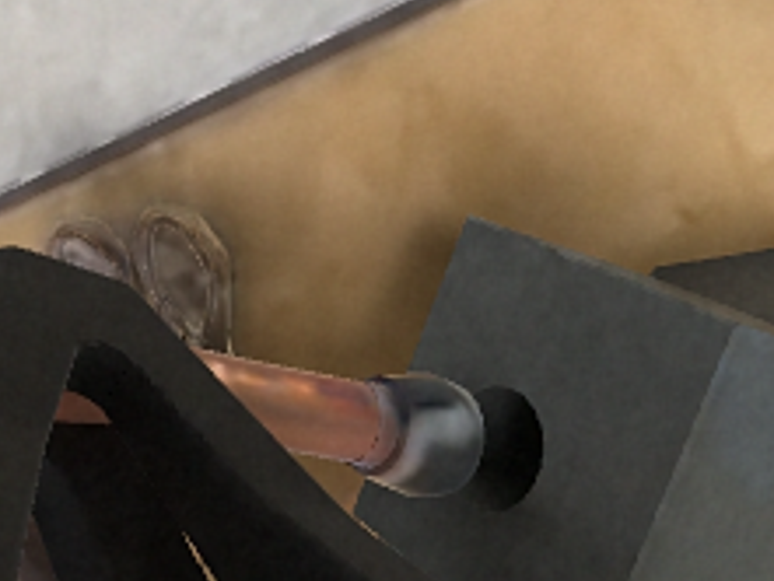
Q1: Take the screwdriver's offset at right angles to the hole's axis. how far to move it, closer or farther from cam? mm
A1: closer, 2.4 mm
